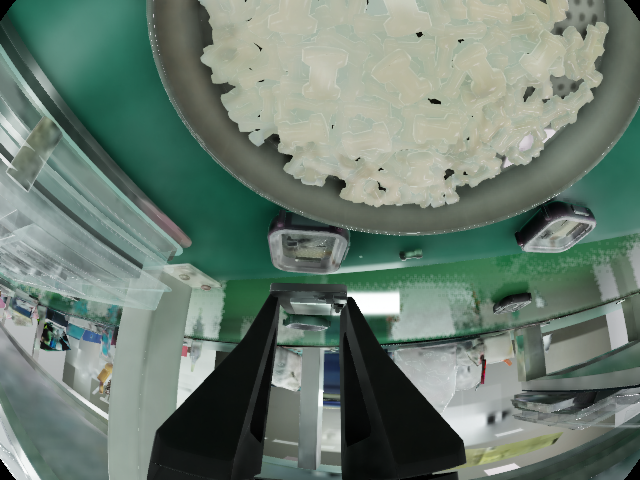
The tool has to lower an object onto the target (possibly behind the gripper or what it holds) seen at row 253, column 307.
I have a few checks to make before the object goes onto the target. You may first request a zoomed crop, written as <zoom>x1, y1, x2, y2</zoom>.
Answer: <zoom>220, 180, 400, 360</zoom>
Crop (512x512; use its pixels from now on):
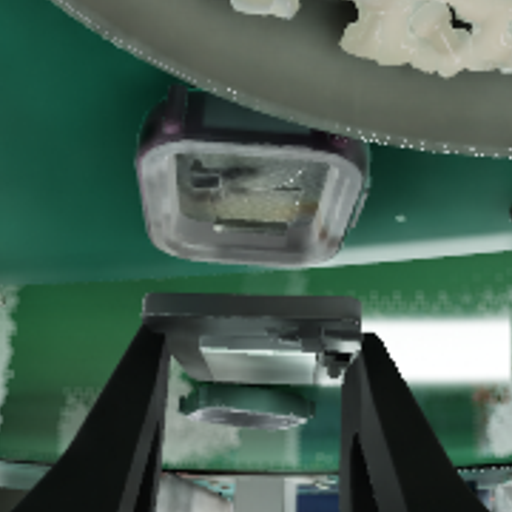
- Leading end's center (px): (264, 335)
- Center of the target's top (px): (248, 207)
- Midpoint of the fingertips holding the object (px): (259, 346)
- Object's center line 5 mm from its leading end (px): (262, 367)
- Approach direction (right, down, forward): [0.03, -0.87, 0.49]
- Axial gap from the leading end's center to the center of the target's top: 2.24 cm
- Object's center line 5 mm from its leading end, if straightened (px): (262, 367)
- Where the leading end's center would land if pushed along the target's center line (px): (270, 203)
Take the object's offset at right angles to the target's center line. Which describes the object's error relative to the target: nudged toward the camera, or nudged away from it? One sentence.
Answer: It's nudged toward the camera.
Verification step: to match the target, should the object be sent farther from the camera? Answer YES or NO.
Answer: YES
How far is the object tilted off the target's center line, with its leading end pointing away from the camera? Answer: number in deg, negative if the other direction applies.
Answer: -0.7
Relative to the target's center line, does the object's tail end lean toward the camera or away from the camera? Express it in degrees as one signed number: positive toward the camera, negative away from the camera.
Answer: -0.7
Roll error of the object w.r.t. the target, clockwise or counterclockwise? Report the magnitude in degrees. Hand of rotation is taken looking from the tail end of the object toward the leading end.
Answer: Counterclockwise, 9.9°
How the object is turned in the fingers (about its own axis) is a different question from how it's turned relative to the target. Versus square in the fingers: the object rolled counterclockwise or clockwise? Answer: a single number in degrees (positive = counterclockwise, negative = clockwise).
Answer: 10.2
